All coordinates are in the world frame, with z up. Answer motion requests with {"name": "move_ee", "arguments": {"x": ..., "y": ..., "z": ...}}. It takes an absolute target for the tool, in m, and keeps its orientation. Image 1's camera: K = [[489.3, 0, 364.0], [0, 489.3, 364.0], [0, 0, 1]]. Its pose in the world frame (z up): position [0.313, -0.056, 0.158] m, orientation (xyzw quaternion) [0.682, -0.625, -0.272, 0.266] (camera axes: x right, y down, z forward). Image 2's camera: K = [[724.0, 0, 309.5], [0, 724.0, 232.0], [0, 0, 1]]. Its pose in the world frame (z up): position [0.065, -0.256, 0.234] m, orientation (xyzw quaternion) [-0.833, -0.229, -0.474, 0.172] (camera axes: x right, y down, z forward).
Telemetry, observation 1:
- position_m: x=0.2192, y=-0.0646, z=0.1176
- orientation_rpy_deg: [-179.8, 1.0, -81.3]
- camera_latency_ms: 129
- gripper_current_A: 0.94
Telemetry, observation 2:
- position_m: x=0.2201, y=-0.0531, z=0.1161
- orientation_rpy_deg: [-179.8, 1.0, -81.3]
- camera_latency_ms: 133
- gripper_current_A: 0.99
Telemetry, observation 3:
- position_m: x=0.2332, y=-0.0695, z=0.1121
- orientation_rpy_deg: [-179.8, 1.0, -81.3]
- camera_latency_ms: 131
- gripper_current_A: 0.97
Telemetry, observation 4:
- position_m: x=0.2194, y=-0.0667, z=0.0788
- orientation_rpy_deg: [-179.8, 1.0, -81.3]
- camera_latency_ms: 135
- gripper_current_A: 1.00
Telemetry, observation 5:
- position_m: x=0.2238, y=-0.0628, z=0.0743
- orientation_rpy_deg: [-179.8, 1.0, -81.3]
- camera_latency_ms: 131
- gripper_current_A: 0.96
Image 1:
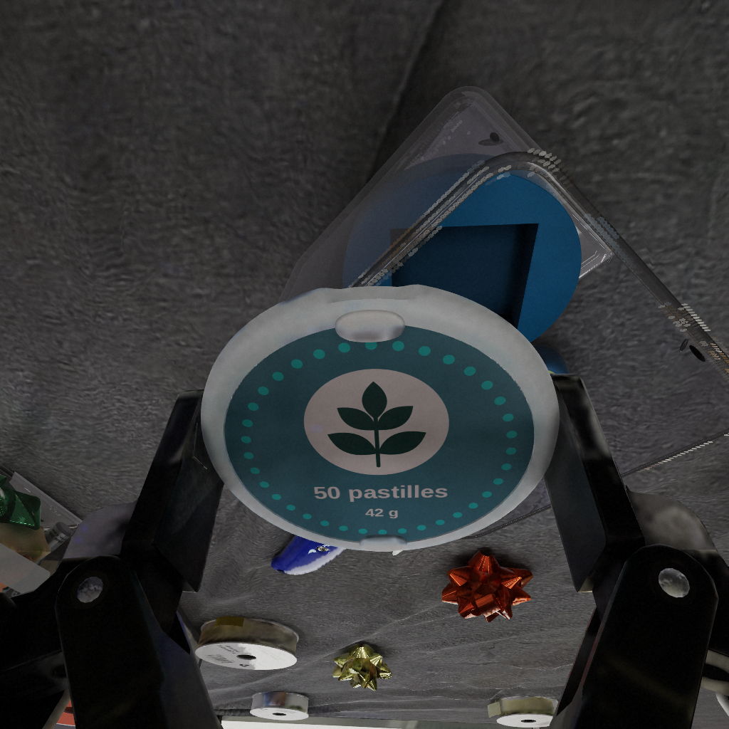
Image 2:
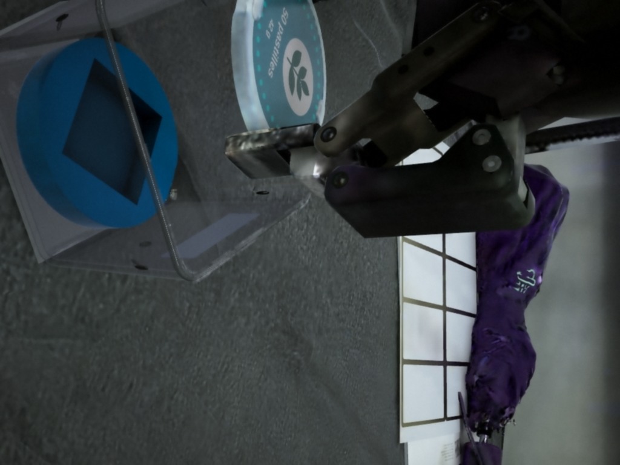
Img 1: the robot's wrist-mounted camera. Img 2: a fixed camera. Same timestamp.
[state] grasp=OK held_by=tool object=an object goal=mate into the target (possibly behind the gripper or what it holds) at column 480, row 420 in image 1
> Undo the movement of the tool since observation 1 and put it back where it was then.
{"name": "move_ee", "arguments": {"x": 0.2192, "y": -0.0646, "z": 0.1176}}
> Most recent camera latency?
131 ms
